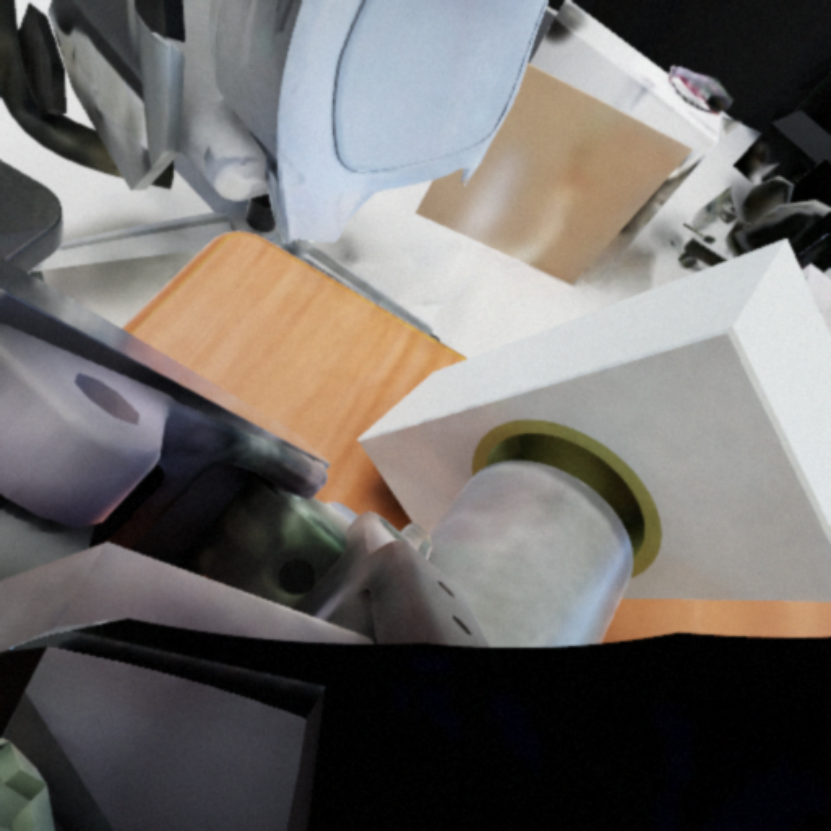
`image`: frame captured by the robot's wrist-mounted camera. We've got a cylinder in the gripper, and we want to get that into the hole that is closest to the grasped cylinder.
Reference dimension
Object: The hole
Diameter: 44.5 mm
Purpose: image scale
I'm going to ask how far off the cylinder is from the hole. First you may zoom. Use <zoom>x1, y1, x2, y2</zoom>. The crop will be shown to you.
<zoom>420, 330, 740, 650</zoom>
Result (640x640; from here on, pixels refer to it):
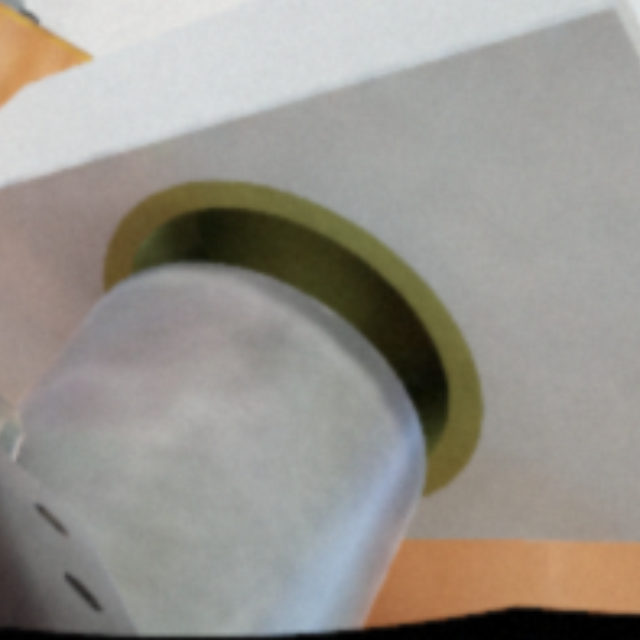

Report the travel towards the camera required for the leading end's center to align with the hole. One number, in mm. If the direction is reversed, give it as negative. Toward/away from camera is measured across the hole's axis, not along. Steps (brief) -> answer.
Leading end at (241, 416), hole at (277, 351)
Gap along the axis ≈ 14.6 mm
Pushed straight in, it lands at (294, 342)
Its miss has a component of 17.1 px towards the camera
Scale that way ≈ 5.12 px/mm
Offset = 17.1 / 5.12 = 3.3 mm
Answer: -3.3

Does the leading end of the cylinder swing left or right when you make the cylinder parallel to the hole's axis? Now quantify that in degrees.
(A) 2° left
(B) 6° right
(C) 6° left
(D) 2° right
D

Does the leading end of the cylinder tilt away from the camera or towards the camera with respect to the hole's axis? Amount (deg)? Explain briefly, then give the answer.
Leading end at (241, 416)
30 mm back along its center line: (131, 592)
If it were straight, that would be at (112, 600)
The difference has a component of 15.7 px towards the camera
At about 4.64 px/mm, that's 15.7 / 4.64 = 3.4 mm
Its back end leans asin(3.4 / 30) = 7° that way, so its leading end points away from the camera
Answer: 7° away
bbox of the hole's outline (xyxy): [128, 208, 448, 484]
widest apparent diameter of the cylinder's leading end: 378 px
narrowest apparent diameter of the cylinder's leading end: 255 px
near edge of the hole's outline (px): (349, 249)
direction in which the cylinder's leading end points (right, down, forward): [0.52, -0.48, 0.71]
